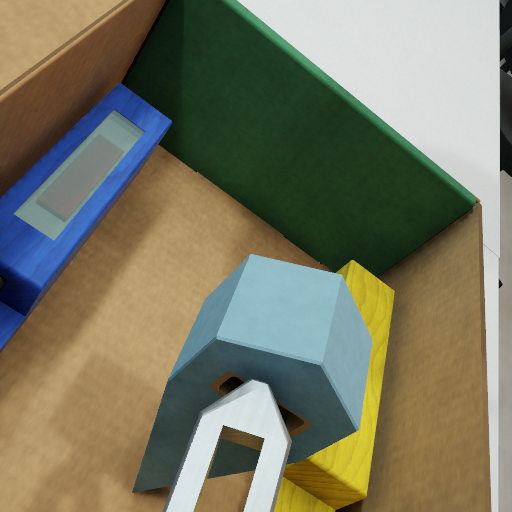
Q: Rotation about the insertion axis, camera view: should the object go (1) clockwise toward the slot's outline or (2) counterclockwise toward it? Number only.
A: 1
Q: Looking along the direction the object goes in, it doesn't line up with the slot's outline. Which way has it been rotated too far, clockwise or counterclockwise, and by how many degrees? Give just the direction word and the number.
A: counterclockwise 26
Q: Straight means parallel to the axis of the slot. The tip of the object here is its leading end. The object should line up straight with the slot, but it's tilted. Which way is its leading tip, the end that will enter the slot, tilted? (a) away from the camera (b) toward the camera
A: b
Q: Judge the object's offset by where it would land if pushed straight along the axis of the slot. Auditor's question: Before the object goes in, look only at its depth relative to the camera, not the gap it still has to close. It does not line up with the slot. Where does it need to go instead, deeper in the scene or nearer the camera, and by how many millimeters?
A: Deeper in the scene, 9.1 mm
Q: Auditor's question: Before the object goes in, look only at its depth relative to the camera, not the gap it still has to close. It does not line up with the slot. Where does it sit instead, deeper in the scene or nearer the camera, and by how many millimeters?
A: Nearer the camera, 9.1 mm
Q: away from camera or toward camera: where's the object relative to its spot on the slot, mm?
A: toward camera, 9.1 mm
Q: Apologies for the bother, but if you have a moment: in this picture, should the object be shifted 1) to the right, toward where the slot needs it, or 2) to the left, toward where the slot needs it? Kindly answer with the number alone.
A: 1
